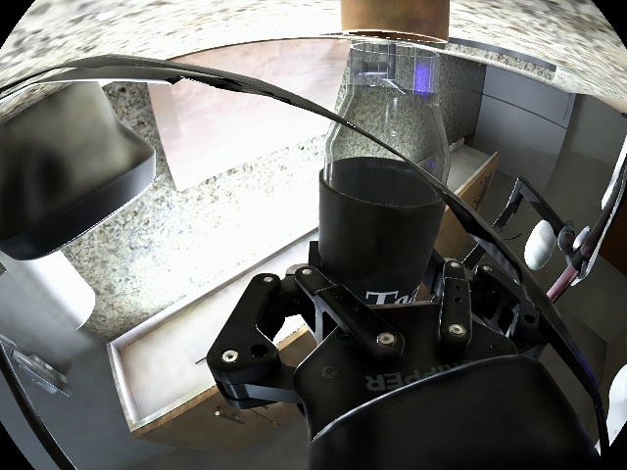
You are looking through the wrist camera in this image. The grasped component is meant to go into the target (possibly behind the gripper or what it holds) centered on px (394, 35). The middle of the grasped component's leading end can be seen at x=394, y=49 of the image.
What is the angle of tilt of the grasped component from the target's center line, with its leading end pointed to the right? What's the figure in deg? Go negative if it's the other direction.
0

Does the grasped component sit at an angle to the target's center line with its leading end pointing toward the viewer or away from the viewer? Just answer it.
away

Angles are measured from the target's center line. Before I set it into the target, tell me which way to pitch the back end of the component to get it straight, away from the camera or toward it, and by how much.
Away from the camera by 7°

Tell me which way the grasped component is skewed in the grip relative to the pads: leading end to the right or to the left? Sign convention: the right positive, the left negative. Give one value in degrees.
1

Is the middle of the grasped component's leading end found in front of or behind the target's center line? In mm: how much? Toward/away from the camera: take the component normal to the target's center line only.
Unclear from this view: probably between 7.0 mm in front and 23.0 mm behind. A closer look or another angle would help.

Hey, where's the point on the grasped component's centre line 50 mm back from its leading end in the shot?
x=387, y=152

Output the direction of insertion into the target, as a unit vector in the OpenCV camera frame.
[-0.05, -0.74, -0.67]

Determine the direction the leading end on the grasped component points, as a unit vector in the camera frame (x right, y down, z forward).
[-0.01, -0.82, -0.58]

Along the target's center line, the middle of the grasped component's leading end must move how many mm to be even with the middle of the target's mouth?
6.9 mm

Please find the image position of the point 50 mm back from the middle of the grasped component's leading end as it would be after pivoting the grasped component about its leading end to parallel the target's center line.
x=388, y=148

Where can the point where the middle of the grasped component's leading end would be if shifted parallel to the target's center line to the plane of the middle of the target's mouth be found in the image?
x=394, y=35
